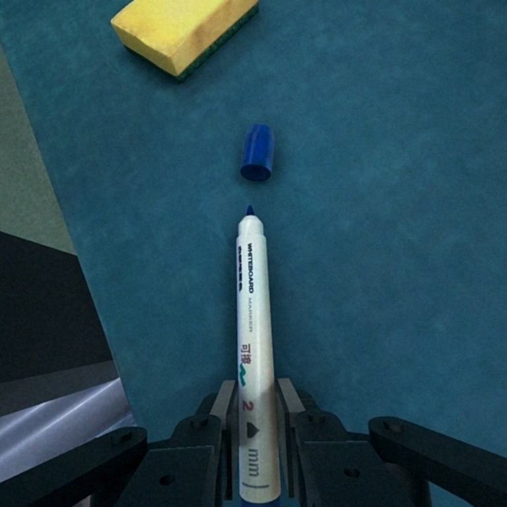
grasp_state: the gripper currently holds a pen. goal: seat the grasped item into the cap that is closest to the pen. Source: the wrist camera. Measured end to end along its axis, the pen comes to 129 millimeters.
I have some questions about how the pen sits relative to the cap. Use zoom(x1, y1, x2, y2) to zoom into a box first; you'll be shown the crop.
zoom(170, 120, 330, 280)
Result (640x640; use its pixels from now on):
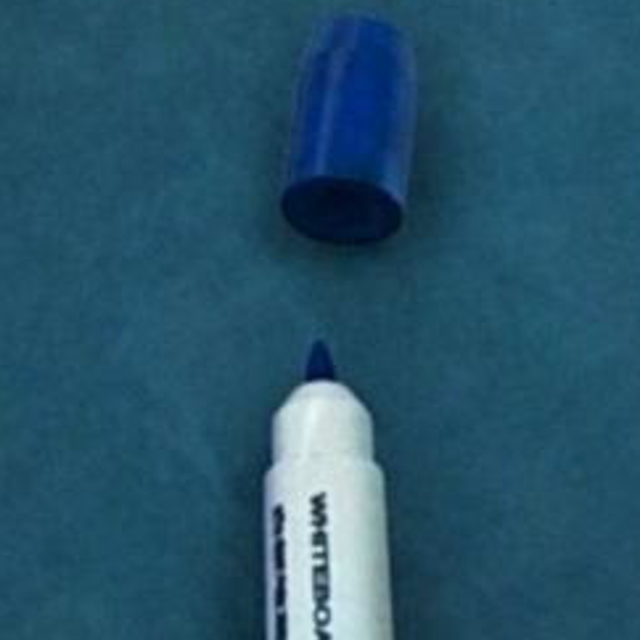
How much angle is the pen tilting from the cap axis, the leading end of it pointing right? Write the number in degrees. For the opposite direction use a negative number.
-7.8
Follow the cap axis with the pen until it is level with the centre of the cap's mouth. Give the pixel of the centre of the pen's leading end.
(338, 182)
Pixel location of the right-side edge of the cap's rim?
(385, 220)
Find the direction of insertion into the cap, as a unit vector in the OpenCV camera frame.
[0.11, -0.96, 0.24]
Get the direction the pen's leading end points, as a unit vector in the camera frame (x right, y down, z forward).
[-0.04, -0.93, 0.36]
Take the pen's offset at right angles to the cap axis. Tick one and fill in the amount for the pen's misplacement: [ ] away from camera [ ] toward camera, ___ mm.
Toward camera, 8.2 mm
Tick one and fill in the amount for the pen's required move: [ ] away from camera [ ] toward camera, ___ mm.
Away from camera, 8.2 mm
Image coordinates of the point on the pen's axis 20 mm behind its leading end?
(323, 476)
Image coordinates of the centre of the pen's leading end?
(319, 345)
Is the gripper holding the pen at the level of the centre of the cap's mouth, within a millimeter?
no
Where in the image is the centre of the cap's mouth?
(341, 214)
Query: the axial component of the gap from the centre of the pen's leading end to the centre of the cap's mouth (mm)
25.6
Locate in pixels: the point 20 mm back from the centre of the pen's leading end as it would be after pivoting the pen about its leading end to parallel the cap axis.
(302, 482)
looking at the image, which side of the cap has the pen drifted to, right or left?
left
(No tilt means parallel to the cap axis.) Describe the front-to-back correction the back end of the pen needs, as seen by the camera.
Leaning away from the camera
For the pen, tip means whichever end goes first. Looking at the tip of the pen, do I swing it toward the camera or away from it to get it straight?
Toward
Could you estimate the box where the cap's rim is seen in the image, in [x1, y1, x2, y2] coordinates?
[296, 188, 386, 238]
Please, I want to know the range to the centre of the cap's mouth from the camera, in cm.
16.1 cm
